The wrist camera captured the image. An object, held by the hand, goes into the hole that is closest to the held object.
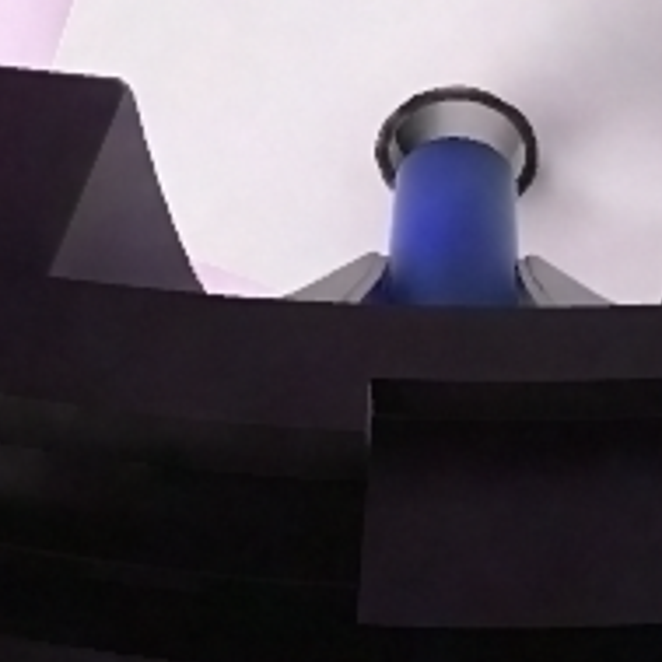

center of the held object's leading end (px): (455, 184)
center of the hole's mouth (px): (457, 156)
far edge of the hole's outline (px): (455, 210)
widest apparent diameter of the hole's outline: 136 px
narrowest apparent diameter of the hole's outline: 109 px
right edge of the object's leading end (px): (516, 185)
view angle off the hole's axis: 32°
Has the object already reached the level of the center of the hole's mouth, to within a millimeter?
no
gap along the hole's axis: 4 mm
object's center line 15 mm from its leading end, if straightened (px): (453, 248)
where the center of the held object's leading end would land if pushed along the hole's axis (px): (456, 169)
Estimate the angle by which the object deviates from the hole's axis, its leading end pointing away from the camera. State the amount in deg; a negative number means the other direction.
0
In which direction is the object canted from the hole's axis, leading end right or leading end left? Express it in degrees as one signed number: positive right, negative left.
0
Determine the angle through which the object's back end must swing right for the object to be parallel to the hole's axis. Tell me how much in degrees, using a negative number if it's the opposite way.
0
